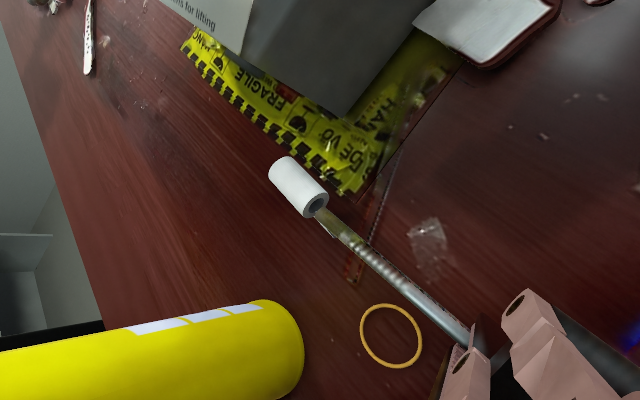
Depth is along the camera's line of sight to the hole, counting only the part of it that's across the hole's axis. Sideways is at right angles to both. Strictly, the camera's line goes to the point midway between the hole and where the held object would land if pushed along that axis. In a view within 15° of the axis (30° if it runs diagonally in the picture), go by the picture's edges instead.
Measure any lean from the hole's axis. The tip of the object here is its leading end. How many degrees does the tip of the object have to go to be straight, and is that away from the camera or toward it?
5°, away from the camera

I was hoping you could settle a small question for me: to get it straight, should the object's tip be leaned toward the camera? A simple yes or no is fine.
No

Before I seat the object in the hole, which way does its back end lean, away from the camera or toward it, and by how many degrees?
Away from the camera, by 5 degrees.

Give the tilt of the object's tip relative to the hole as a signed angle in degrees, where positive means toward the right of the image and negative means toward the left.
-6°

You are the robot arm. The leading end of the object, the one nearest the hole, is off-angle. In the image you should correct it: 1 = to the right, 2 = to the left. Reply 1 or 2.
1

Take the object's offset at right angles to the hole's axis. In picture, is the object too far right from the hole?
No

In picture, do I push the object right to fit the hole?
Yes

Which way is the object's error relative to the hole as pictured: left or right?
Left
